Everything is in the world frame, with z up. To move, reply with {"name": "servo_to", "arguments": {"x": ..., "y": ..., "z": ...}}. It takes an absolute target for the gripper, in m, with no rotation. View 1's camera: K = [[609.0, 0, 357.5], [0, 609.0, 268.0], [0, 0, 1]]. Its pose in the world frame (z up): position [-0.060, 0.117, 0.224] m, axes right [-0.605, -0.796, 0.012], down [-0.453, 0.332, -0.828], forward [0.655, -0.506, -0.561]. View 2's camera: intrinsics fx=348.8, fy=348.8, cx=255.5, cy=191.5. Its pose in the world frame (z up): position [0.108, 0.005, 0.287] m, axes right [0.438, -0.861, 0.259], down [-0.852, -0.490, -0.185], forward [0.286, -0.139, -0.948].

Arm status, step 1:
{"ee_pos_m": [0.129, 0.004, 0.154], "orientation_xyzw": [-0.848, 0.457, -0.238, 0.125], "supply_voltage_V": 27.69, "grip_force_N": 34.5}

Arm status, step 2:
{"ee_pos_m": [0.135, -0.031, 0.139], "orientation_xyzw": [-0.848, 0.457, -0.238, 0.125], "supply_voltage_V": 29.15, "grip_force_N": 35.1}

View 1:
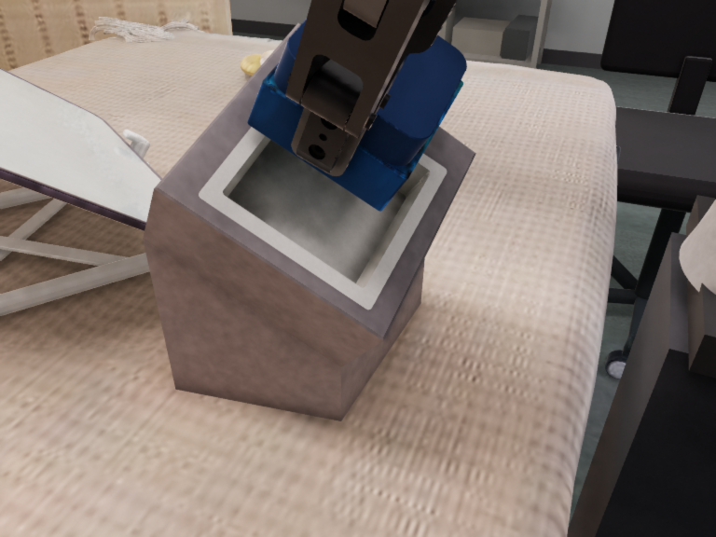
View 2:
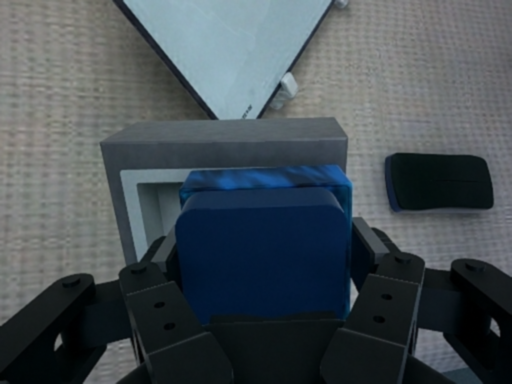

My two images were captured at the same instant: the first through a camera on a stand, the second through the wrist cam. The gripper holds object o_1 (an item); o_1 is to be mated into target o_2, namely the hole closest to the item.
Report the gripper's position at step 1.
[0.129, 0.004, 0.154]
